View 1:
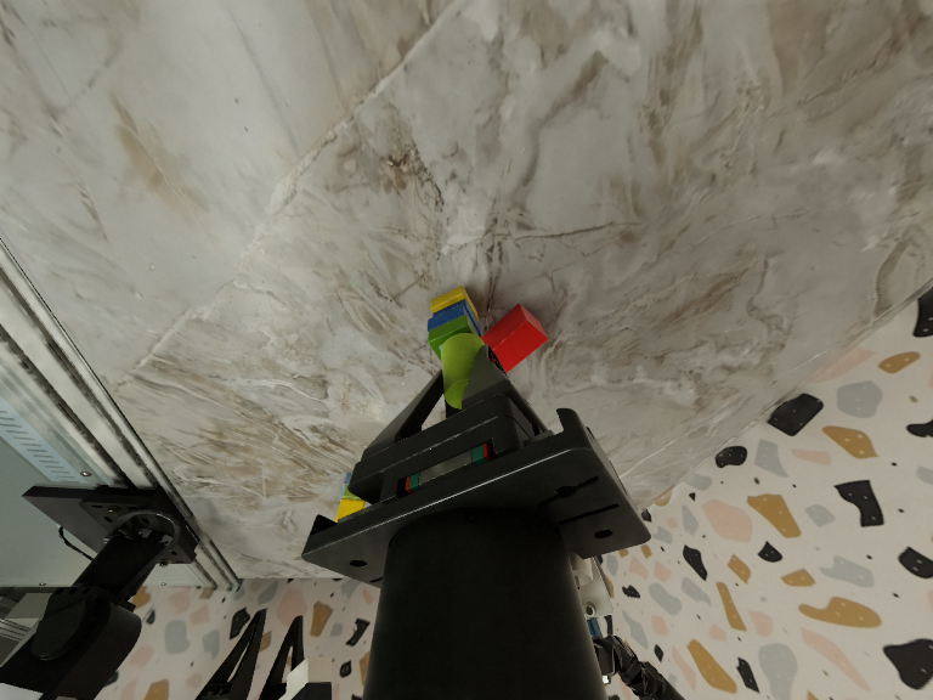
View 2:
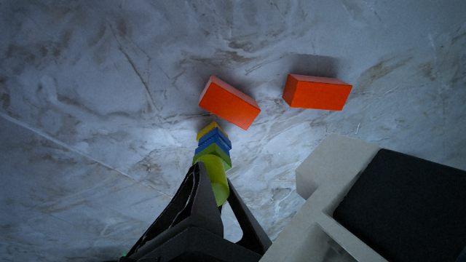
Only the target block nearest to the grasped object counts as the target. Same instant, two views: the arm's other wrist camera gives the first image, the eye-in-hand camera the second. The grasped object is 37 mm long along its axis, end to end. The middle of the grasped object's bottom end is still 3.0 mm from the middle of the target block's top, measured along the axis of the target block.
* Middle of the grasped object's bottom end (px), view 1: (462, 349)
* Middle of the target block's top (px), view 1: (456, 349)
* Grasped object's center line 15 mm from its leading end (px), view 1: (465, 366)
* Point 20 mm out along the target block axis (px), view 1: (457, 369)
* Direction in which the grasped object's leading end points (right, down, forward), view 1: [-0.12, -0.68, 0.72]
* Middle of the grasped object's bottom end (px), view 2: (208, 166)
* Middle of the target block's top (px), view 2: (212, 166)
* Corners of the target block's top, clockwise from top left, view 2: (191, 165), (214, 150), (232, 167), (210, 181)
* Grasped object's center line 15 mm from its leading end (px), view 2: (209, 176)
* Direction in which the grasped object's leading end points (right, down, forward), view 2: [-0.18, -0.44, 0.88]
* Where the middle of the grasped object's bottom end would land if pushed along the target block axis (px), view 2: (208, 164)
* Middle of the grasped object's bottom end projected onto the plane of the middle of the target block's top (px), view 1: (462, 346)
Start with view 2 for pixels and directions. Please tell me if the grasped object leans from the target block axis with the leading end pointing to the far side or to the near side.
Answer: Far side
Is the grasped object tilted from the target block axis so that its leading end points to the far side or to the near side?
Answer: Far side
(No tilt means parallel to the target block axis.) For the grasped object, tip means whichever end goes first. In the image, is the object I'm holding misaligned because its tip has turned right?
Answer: No
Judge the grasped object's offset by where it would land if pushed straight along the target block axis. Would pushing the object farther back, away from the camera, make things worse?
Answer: No
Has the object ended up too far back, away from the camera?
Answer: No
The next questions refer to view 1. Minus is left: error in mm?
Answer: 4.1 mm
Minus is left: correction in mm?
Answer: -4.1 mm
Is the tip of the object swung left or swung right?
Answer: It's swung left.
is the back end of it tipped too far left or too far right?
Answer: right
